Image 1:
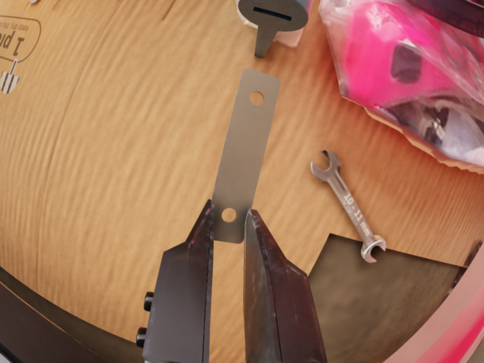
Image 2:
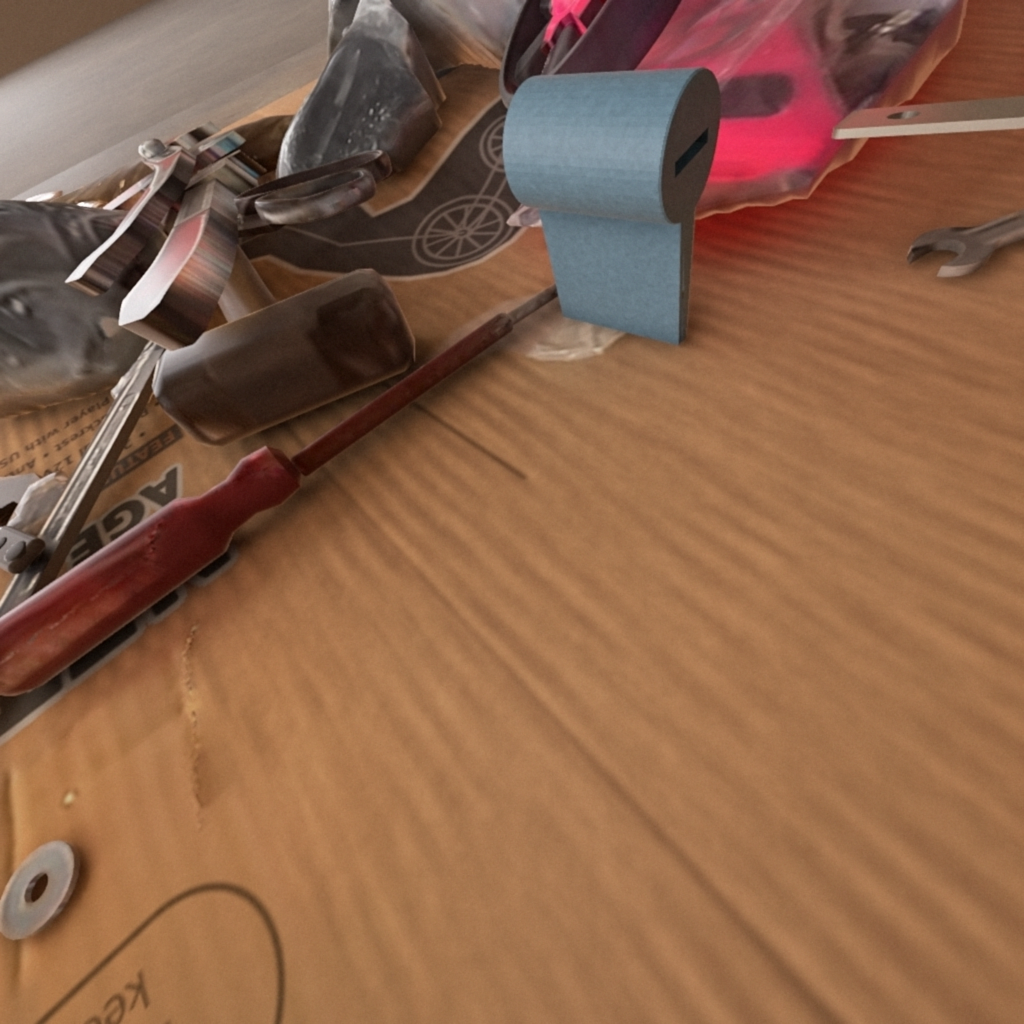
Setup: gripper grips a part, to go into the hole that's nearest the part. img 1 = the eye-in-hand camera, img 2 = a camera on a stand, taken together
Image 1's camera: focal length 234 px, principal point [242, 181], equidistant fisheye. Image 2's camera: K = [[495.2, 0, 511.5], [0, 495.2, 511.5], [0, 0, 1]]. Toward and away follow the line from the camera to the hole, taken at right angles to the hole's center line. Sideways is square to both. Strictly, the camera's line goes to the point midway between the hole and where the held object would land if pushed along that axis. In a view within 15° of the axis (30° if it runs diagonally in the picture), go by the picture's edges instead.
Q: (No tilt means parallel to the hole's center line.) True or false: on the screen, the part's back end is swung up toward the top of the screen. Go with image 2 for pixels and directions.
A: True
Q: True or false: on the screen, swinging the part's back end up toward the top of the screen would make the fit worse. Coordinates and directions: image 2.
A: True
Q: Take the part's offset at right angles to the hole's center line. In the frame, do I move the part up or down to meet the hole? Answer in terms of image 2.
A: down
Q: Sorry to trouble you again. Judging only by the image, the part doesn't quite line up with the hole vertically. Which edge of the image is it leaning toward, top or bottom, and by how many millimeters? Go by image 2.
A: Top, 5.8 mm
